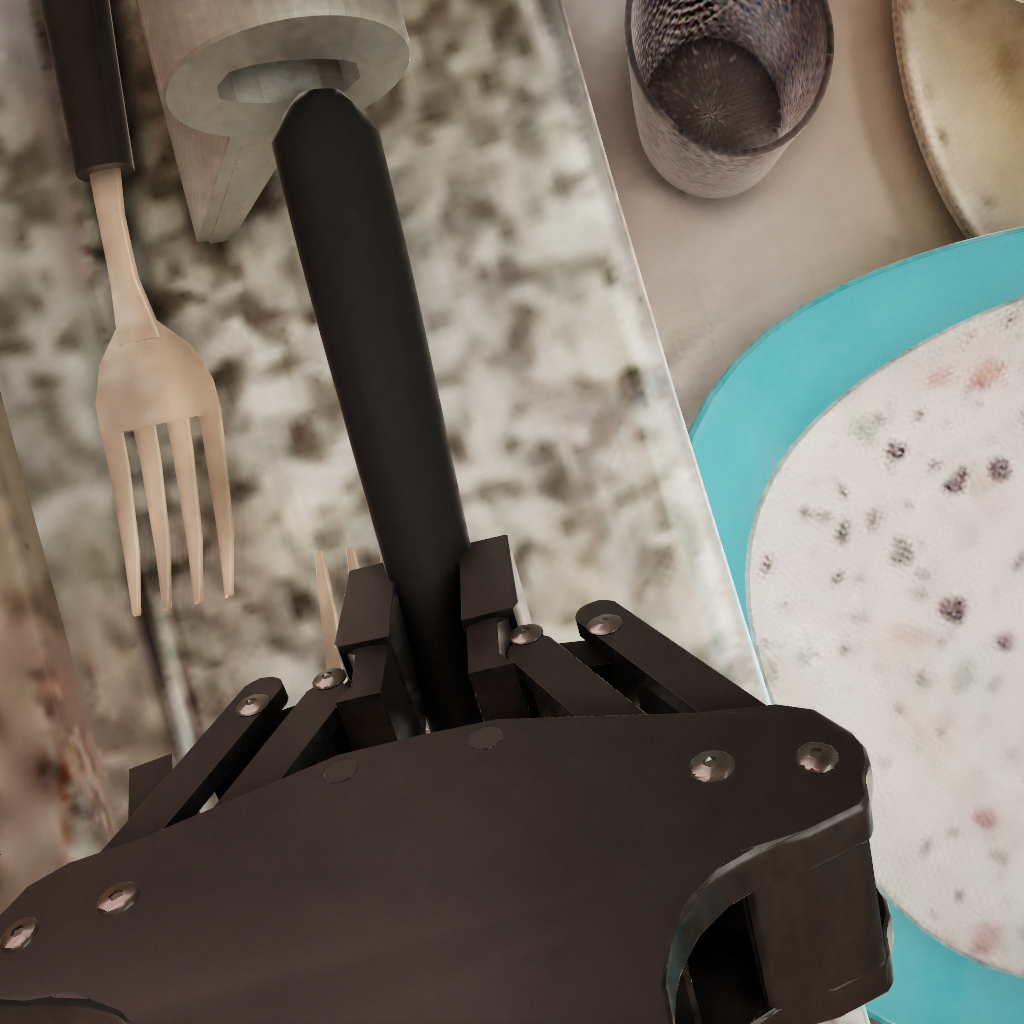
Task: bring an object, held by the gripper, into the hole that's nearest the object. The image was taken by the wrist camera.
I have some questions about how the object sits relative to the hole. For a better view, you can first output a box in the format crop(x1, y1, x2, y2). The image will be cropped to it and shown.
crop(140, 0, 630, 490)
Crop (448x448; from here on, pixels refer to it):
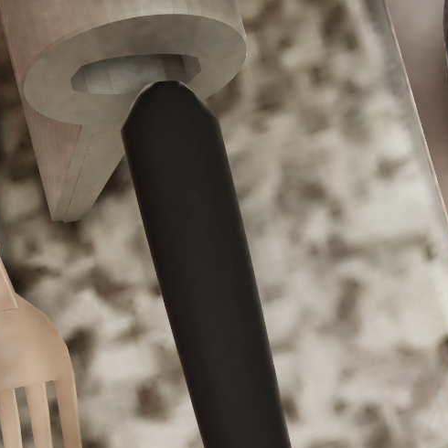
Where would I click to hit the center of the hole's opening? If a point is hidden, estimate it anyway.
(137, 74)
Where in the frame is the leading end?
(161, 92)
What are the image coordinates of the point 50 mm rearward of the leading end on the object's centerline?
(233, 386)
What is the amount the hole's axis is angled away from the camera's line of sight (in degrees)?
65.0°
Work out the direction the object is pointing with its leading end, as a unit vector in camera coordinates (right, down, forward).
[-0.24, -0.97, 0.07]
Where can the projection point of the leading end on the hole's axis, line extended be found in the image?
(140, 85)
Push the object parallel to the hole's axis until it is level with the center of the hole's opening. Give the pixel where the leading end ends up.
(158, 81)
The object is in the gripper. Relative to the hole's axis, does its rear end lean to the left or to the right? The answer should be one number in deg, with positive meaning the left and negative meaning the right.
+1.0
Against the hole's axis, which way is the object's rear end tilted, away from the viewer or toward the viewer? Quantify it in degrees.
Toward, 0.8°
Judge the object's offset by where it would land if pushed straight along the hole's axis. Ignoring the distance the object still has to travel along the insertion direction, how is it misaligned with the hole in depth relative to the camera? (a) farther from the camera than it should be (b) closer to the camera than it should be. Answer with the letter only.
a
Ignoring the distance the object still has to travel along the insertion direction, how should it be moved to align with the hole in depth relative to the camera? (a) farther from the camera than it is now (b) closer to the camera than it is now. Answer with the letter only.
b
